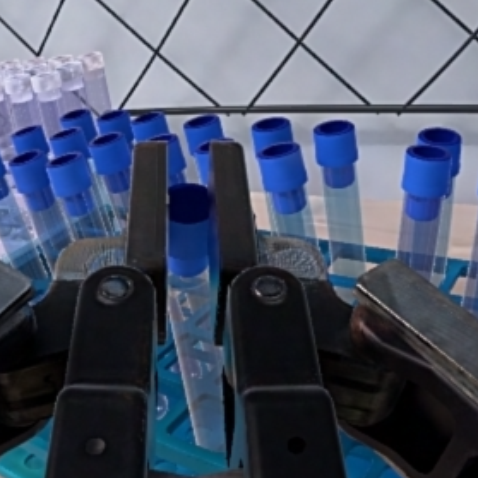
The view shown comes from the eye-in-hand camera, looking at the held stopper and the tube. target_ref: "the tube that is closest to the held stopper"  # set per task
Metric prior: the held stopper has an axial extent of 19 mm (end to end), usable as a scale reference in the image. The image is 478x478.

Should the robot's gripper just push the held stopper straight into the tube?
No. Swing the held stopper's tail end 7.4° left and 19.6° to the far side, pivoting on its leading end. Then guide it straight in.
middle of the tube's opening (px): [187, 277]
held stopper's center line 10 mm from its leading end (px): [187, 232]
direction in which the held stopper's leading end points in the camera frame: [0.00, 0.79, 0.61]
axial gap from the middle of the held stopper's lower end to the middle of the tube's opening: 3.9 mm
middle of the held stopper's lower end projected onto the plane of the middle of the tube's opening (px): [189, 278]
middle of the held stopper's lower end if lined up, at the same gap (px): [185, 263]
